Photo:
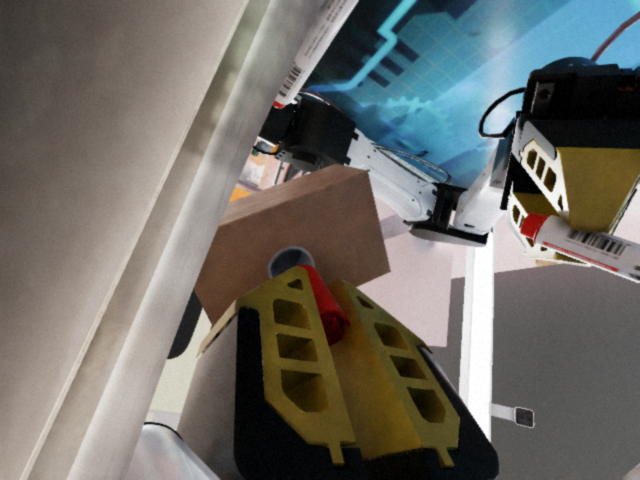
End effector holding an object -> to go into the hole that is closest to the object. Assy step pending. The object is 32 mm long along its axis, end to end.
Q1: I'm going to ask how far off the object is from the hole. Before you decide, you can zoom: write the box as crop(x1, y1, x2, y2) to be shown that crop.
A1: crop(230, 230, 380, 380)
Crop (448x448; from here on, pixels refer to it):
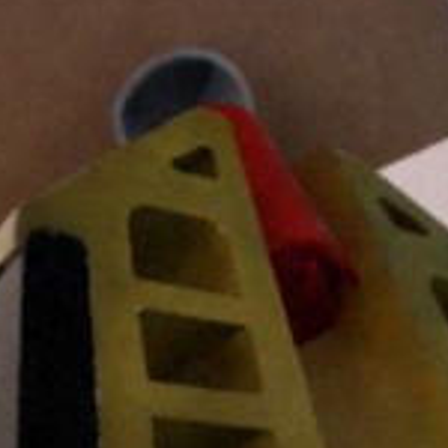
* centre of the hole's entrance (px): (184, 115)
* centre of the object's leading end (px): (212, 153)
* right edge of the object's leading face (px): (266, 146)
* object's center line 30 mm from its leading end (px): (279, 287)
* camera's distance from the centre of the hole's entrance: 14.1 cm
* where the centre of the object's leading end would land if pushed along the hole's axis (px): (194, 125)
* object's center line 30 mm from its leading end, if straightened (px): (283, 264)
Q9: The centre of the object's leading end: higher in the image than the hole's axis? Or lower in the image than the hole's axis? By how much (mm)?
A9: lower, 1.8 mm
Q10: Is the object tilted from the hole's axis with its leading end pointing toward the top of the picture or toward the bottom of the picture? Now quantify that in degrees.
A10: up, 5 degrees
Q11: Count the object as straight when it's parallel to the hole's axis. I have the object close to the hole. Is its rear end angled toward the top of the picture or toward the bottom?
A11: Bottom
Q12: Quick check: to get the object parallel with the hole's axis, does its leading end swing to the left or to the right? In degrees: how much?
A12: left, 1 degree
